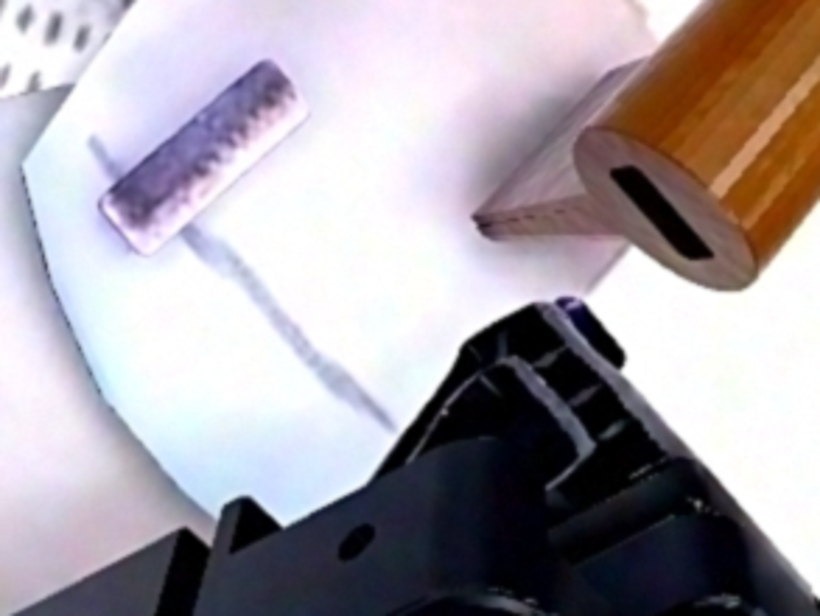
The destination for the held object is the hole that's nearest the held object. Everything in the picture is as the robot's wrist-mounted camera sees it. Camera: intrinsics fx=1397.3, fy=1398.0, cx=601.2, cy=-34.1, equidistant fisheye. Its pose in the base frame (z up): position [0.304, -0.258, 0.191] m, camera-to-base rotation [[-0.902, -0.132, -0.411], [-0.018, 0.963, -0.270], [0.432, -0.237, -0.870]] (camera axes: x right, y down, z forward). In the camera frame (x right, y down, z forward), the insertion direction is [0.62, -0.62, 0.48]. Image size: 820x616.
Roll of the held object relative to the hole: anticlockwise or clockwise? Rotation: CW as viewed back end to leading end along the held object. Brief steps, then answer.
Across its leading end, its midline runs from (570, 290) to (625, 356)
Matched to the hole, that would run from (567, 290) to (628, 356)
So it's rolled about 8° clockwise
Answer: clockwise
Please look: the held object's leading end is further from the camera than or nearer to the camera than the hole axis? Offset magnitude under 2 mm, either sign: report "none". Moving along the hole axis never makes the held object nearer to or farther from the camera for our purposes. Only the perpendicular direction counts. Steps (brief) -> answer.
Leading end at (598, 323), hole at (661, 214)
Gap along the axis ≈ 18.7 mm
Pushed straight in, it lands at (684, 223)
Its miss has a component of 8.3 px nearer to the camera
Scale that way ≈ 2.87 px/mm
Offset = 8.3 / 2.87 = 2.9 mm
Answer: nearer
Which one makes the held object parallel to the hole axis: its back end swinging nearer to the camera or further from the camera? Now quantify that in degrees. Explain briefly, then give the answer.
If it were straight, the held object would be seen about 72° from end-on
It's seen about 73° from end-on
Its back end leans 73 - 72 = 1° further from the camera, so its leading end points nearer to the camera
Answer: 1° nearer
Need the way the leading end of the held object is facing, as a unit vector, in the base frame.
[-0.67, -0.74, 0.01]
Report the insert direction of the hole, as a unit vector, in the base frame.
[-0.67, -0.74, 0.00]
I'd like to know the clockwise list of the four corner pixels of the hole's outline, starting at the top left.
(604, 170), (636, 164), (718, 258), (684, 260)
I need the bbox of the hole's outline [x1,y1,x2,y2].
[604, 164, 718, 260]
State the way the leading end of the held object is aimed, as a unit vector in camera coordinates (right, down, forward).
[0.62, -0.62, 0.47]
